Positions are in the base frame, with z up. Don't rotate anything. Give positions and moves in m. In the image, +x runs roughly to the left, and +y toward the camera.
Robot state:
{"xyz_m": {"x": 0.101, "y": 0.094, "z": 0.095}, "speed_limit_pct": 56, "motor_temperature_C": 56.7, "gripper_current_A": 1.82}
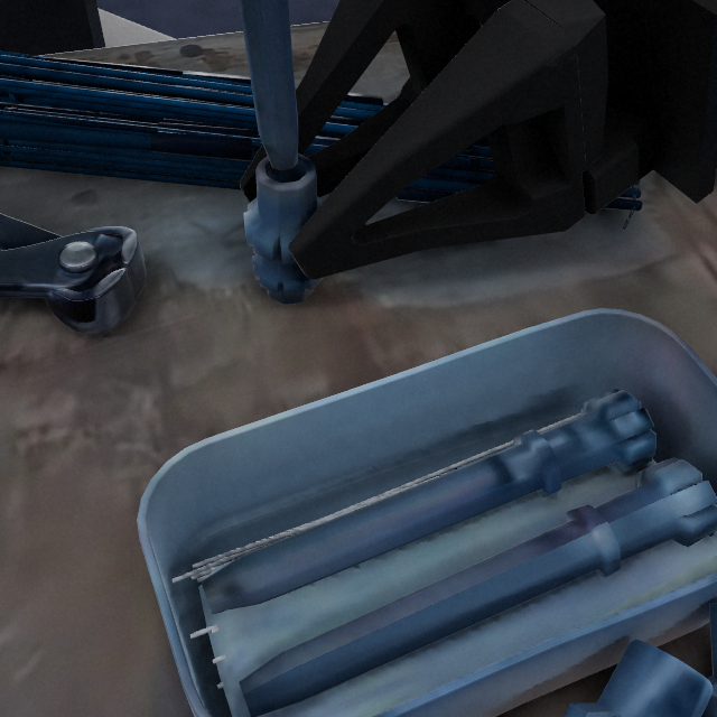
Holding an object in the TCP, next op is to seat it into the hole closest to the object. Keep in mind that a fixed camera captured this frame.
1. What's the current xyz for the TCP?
{"x": 0.101, "y": 0.094, "z": 0.095}

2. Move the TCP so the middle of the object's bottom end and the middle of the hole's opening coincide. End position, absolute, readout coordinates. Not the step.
{"x": 0.101, "y": 0.094, "z": 0.093}

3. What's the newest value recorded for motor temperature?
56.7 C

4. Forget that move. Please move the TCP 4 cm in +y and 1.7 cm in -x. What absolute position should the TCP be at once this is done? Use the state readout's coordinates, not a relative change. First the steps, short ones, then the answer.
Now at {"x": 0.101, "y": 0.094, "z": 0.095}
Move by {"x": -0.017, "y": 0.040, "z": 0.000}
x: 0.101 - 0.017 = 0.084
y: 0.094 + 0.040 = 0.134
z: 0.095 + 0.000 = 0.095
Answer: {"x": 0.084, "y": 0.134, "z": 0.095}
